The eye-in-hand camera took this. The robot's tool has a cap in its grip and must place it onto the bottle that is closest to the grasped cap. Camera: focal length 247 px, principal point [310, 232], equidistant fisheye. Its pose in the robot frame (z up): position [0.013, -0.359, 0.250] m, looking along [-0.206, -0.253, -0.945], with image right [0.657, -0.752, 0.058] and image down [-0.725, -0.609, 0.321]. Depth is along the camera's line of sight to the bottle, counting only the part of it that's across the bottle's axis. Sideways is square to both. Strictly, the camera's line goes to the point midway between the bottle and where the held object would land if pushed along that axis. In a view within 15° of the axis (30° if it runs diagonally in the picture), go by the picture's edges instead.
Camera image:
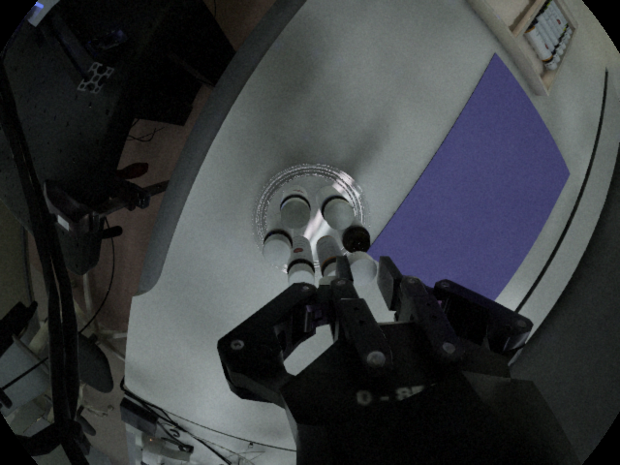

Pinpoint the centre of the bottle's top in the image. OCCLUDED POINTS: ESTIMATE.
[359, 244]

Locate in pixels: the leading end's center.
[357, 264]

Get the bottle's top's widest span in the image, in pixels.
23

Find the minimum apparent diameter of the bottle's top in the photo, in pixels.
20

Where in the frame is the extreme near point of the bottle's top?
[354, 235]

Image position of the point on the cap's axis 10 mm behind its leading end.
[361, 270]

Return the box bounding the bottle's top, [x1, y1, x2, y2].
[348, 233, 370, 254]

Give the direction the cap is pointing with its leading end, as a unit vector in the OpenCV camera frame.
[-0.06, -0.30, 0.95]

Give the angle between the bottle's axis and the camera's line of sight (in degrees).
26

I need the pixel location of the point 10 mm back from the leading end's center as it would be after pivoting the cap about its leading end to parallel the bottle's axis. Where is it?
[361, 270]

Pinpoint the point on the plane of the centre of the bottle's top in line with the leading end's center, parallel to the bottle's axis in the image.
[351, 252]

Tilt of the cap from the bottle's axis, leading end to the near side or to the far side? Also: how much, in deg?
1° to the far side

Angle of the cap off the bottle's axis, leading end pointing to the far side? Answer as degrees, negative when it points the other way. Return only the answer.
1

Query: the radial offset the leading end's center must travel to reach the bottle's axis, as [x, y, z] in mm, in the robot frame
[9.2, 0.3, 0.0]

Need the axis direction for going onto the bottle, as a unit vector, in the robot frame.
[0.00, 0.00, -1.00]
